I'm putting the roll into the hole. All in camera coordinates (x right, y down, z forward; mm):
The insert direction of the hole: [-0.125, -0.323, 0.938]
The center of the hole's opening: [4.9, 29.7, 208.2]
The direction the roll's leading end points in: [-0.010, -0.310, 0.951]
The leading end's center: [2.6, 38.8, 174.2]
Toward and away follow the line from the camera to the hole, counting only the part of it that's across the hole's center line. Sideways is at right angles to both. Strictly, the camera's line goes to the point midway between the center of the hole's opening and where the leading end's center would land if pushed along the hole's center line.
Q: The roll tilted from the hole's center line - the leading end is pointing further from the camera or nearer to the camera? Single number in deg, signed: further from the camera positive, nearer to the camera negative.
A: 2.6

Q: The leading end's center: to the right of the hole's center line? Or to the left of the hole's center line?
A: Left

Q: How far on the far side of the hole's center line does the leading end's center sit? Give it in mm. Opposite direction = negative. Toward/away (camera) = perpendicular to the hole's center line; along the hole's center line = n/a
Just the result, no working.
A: -4

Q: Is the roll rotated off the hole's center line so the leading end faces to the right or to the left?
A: Right
